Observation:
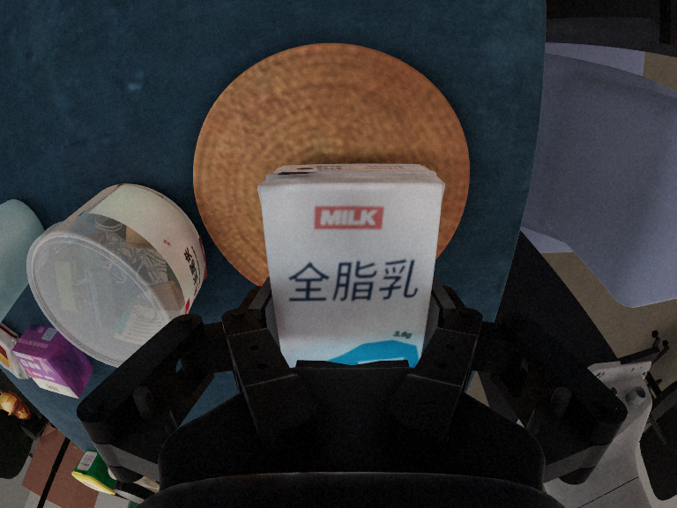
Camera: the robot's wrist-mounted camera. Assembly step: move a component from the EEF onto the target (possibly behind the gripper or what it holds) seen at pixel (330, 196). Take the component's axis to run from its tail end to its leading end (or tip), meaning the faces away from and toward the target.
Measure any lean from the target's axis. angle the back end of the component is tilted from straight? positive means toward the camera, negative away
+7°

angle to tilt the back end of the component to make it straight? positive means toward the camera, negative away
-7°

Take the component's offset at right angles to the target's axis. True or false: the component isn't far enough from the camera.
False

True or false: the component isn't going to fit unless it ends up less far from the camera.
True

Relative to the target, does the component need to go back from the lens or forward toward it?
Forward toward the lens, 29.2 mm.

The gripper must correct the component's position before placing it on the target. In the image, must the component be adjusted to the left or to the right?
To the left

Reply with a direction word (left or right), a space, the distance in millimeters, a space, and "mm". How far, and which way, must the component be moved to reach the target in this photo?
left 9.6 mm

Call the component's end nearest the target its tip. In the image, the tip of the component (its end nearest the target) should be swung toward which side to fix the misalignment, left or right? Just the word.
left

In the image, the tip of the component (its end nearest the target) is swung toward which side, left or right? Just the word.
right

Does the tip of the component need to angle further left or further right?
Further left
